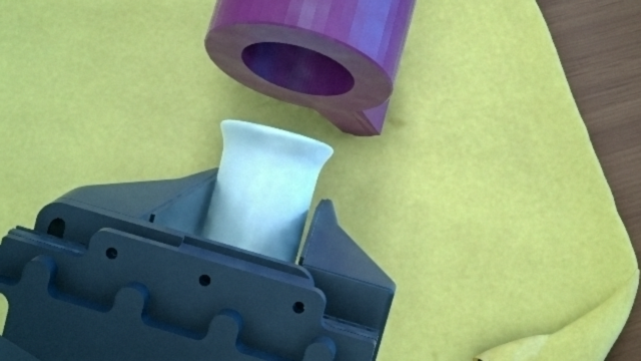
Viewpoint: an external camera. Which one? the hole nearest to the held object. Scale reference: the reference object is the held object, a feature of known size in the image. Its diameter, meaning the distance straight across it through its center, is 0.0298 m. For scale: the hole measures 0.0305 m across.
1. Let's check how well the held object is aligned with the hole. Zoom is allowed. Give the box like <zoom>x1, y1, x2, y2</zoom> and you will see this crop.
<zoom>140, 0, 500, 360</zoom>
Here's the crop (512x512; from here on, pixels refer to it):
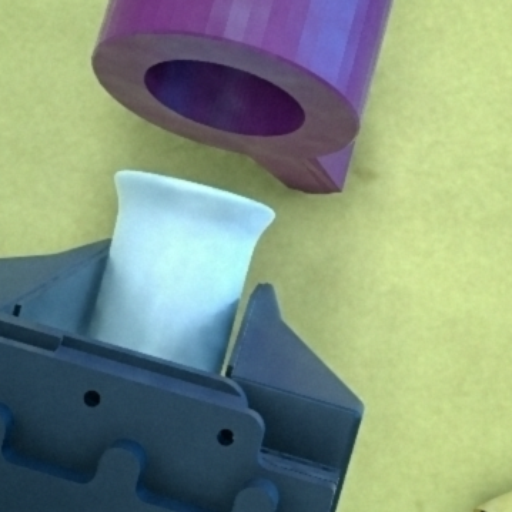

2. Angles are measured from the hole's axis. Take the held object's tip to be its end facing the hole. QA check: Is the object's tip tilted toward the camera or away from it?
The tip is tilted 15° toward the camera.

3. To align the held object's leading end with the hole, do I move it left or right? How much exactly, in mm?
0 mm

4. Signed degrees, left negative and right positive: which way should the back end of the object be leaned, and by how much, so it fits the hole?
-2°
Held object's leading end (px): (196, 190)
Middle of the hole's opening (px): (224, 99)
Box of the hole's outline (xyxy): [143, 59, 304, 136]
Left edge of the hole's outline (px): (144, 76)
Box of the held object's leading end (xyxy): [116, 168, 276, 211]
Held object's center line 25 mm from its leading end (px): (162, 324)

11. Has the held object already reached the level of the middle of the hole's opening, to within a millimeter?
No
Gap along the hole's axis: 18 mm
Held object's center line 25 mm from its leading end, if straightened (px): (159, 317)
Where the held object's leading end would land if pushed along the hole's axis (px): (222, 99)
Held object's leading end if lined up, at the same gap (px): (198, 190)
